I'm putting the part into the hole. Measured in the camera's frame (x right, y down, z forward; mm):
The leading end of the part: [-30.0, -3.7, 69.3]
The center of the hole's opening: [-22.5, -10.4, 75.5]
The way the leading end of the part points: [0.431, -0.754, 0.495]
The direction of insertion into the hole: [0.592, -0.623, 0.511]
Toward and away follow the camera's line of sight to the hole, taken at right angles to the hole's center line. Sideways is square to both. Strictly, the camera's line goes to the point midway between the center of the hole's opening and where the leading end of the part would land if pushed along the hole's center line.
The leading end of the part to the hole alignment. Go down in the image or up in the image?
down
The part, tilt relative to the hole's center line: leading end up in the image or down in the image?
up
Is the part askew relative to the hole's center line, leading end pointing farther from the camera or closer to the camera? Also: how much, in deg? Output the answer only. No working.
farther, 4°
